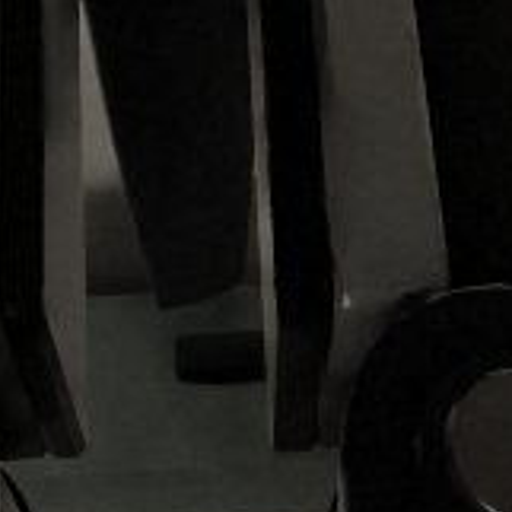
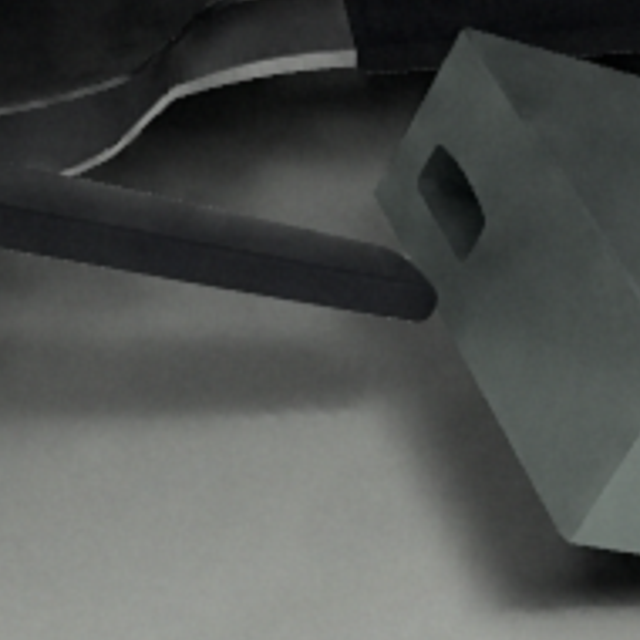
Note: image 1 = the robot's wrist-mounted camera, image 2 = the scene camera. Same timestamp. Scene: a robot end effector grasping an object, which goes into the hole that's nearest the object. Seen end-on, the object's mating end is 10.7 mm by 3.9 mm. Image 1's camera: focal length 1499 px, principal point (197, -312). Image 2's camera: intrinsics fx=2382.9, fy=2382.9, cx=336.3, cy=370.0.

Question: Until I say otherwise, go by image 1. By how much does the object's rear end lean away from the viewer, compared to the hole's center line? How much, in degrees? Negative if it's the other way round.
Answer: 0.3
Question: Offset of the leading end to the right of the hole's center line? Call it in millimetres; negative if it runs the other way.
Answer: -3.1
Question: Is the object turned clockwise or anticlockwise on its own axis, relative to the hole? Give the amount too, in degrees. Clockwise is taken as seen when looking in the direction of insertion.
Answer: Anticlockwise, 14.4 deg
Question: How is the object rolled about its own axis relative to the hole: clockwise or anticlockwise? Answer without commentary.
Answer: Anticlockwise
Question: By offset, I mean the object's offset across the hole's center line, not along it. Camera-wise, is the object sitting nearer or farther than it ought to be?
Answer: farther
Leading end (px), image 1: (198, 288)
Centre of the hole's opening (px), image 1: (232, 357)
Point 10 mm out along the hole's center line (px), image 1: (231, 327)
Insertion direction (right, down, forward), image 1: [0.03, 0.64, 0.77]
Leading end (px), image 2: (417, 285)
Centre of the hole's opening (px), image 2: (451, 200)
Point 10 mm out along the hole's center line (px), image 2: (349, 175)
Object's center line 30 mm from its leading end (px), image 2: (91, 217)
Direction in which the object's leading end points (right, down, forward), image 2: [0.85, 0.16, 0.50]
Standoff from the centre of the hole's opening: 0.9 mm
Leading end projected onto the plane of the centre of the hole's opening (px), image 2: (426, 287)
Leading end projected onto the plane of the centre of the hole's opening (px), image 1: (199, 290)
